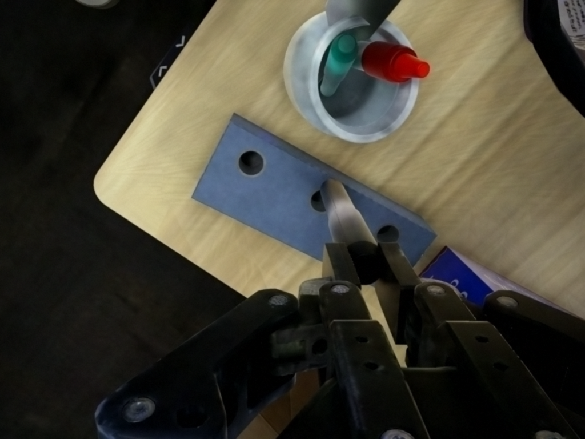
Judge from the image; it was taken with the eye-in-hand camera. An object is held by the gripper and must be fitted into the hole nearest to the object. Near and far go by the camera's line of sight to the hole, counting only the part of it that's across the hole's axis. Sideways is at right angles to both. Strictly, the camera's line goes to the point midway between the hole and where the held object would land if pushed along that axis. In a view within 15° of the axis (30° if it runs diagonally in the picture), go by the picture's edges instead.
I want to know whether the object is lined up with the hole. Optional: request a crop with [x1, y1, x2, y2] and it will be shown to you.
[260, 170, 370, 280]
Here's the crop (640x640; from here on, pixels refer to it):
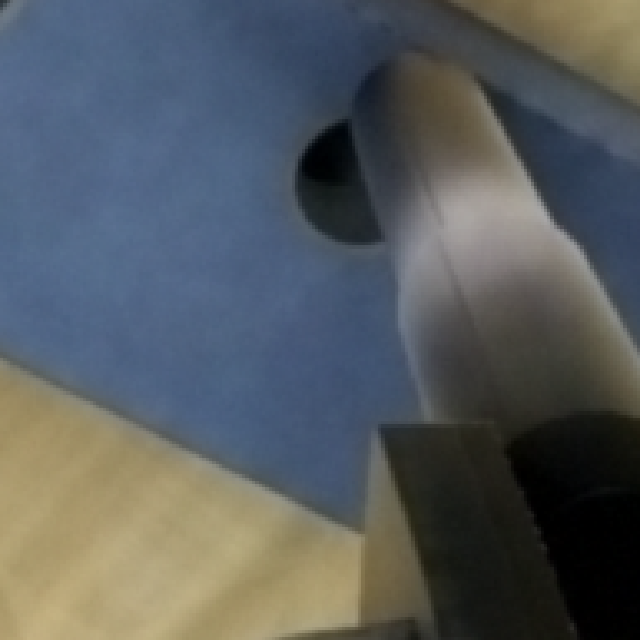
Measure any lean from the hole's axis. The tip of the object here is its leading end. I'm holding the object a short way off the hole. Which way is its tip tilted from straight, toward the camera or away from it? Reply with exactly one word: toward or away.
away
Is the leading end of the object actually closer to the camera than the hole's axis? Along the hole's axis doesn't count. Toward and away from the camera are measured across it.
yes
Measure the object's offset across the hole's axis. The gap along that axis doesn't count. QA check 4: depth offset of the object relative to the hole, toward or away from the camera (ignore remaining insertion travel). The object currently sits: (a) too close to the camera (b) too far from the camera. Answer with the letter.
a
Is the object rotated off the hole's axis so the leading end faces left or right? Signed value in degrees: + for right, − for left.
0.5
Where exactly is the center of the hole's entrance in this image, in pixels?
(363, 181)
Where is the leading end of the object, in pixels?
(417, 116)
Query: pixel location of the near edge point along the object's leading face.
(393, 54)
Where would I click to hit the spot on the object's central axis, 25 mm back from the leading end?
(443, 179)
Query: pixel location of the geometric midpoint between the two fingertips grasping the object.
(586, 530)
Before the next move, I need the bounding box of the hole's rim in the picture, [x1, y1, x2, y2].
[295, 116, 432, 245]
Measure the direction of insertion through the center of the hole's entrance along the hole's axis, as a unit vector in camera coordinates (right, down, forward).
[-0.06, -0.39, 0.92]
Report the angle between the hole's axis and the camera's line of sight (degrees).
21.9
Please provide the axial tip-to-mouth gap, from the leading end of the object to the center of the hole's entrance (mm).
6.0
